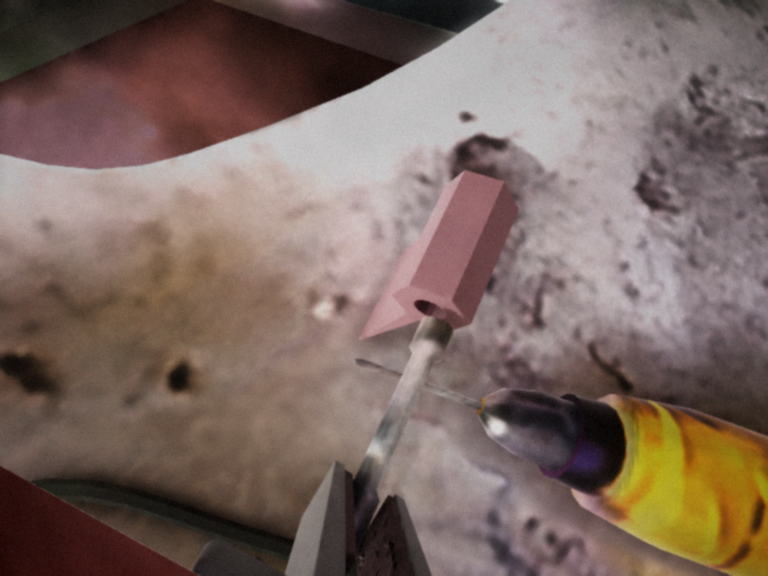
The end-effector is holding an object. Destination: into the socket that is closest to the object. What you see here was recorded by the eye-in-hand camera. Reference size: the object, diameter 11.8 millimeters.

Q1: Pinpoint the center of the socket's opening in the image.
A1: (430, 309)
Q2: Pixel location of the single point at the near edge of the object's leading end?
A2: (440, 319)
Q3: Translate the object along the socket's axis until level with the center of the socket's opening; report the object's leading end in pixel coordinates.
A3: (443, 311)
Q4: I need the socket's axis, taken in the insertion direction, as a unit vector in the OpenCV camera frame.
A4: [0.41, -0.82, 0.40]
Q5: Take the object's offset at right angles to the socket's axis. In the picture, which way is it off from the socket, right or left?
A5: right
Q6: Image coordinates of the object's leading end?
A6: (437, 325)
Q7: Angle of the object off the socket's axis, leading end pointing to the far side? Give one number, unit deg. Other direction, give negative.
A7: +1
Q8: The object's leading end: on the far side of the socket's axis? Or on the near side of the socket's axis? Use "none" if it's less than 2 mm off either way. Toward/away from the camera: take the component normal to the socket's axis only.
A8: near side
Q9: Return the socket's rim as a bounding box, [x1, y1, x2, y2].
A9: [413, 299, 446, 319]
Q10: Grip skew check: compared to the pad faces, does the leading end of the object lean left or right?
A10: left
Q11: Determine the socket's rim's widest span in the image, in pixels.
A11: 35
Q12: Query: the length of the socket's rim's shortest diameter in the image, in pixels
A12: 14
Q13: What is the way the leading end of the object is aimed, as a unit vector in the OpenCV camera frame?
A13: [0.42, -0.81, 0.41]
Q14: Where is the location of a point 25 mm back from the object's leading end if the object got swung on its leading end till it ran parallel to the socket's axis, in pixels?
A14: (409, 389)
